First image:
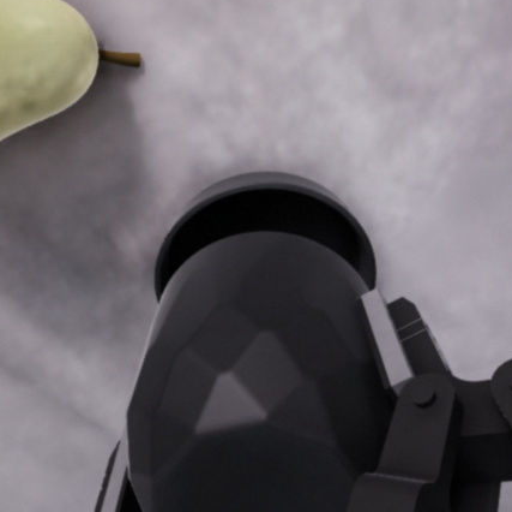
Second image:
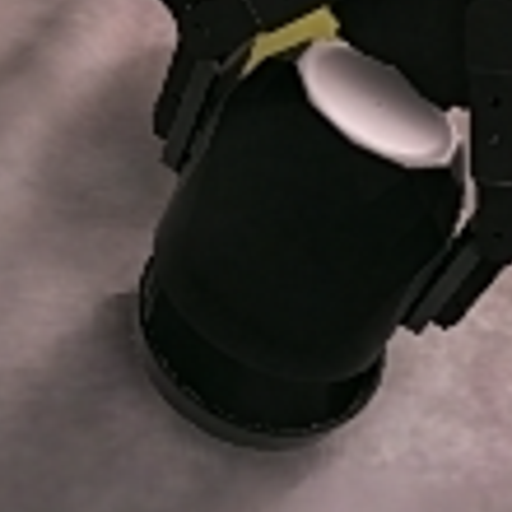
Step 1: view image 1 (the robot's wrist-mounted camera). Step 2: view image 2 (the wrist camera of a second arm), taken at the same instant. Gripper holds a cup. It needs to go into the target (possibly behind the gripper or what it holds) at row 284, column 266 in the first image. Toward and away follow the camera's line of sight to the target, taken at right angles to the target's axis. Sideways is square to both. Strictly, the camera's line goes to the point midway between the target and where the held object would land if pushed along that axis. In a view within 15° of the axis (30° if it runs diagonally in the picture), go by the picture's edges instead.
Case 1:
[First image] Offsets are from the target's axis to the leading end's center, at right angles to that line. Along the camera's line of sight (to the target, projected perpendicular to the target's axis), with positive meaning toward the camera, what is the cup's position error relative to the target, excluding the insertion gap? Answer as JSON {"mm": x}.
{"mm": -4.7}
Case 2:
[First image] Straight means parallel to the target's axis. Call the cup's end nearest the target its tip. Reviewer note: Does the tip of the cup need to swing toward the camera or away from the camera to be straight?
The tip needs to swing 8° toward the camera.
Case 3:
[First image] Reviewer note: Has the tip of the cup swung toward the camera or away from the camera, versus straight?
The tip has swung 8° away from the camera.
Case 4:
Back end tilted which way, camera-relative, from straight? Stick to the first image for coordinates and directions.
Toward the camera.
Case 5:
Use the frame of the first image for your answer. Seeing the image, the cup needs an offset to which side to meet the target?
The right
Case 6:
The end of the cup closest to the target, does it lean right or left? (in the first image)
It leans right.
